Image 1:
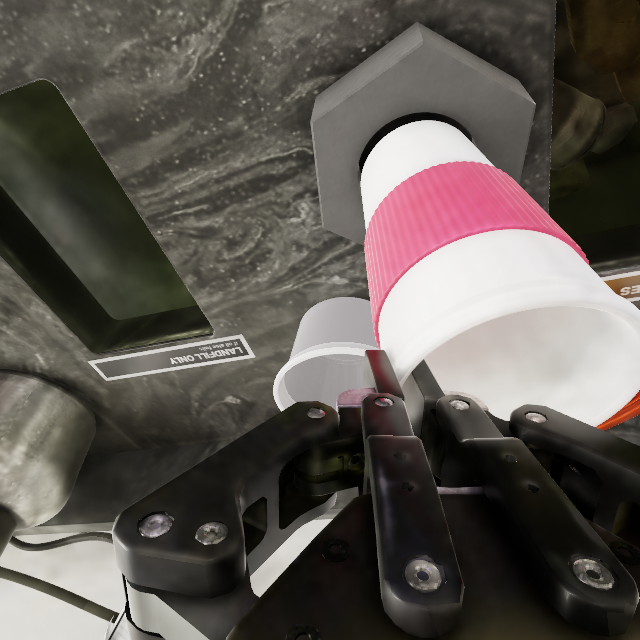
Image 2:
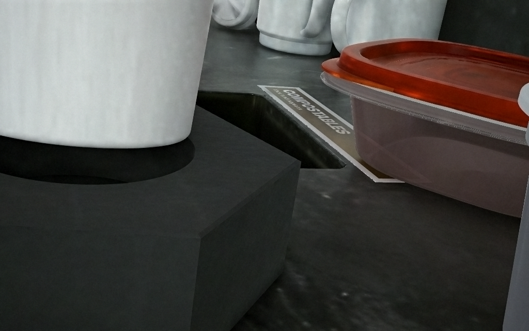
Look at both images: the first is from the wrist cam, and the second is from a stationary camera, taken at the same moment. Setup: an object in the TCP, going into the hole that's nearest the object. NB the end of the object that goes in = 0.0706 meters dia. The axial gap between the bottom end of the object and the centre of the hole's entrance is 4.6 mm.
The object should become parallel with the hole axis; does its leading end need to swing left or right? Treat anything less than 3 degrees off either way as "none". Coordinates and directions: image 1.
right
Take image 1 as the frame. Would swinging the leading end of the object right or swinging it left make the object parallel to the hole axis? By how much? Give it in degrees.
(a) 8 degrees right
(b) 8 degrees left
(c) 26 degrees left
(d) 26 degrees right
a
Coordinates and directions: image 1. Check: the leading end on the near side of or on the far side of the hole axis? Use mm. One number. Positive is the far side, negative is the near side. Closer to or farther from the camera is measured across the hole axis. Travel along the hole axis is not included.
0
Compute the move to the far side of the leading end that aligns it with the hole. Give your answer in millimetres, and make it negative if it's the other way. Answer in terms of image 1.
0
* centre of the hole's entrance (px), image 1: (417, 173)
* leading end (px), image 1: (417, 177)
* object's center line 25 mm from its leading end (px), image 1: (426, 198)
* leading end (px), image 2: (78, 125)
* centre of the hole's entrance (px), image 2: (78, 139)
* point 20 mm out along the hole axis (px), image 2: (82, 75)
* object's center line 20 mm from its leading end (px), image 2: (83, 59)
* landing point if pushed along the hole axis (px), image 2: (78, 139)
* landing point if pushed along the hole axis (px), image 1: (416, 173)
